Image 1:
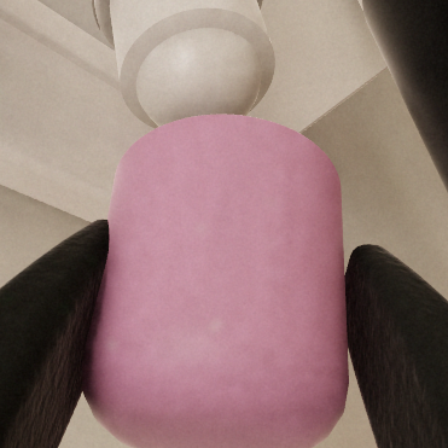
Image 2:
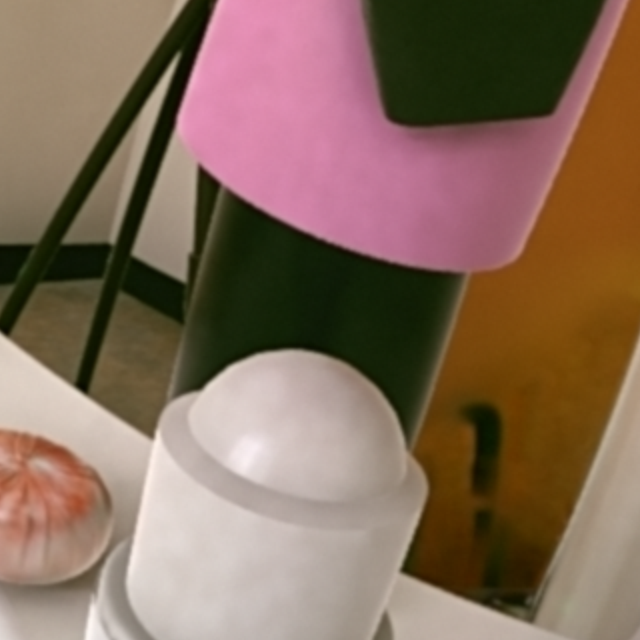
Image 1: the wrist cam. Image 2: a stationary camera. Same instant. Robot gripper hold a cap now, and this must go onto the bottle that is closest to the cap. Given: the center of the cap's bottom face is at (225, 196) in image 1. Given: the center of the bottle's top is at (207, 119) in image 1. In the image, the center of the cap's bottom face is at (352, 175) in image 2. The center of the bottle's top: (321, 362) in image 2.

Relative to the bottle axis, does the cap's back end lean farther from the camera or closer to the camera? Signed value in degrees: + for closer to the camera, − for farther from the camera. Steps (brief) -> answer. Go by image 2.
If it were straight, the cap would be seen about 85° from end-on
It's seen about 73° from end-on
Its back end leans 85 - 73 = 12° closer to the camera, so its leading end points farther from the camera
So: 12
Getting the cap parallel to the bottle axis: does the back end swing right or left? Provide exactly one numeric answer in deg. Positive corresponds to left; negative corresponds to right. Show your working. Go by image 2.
Leading end at (352, 175)
10 mm back along its center line: (388, 85)
If it were straight, that would be at (380, 80)
The difference has a component of 9.3 px right
At about 10.07 px/mm, that's 9.3 / 10.07 = 0.9 mm
Its back end leans asin(0.9 / 10) = 5° that way, so its leading end points left
So: 5
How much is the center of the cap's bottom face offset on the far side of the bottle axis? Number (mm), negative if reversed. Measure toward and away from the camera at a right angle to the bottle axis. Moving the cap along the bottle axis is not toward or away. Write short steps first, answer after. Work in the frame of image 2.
Image 2: leading end at (352, 175), bottle at (321, 362)
Image 1: leading end at (225, 196), bottle at (207, 119)
Let g be the gap along the axis, d the offset away from image 2's camera, and s the offset to the right in image 2
s ≈ -2.2 mm
In image 2 it looks 18.8 mm out along the axis: 0.94 g + 0.34 d + 0.01 s = 18.8
In image 1 it looks 0.0 mm across the axis (right is positive): 0.85 d - 0.53 s = 0.0
Solving: g = 20.5 mm, d = -1.4 mm
So: -1.4
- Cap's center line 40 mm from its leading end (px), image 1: (209, 435)
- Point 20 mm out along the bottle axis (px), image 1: (227, 203)
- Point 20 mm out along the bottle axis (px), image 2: (372, 185)
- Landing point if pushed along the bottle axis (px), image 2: (299, 360)
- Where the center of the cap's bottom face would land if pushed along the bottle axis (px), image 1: (205, 108)
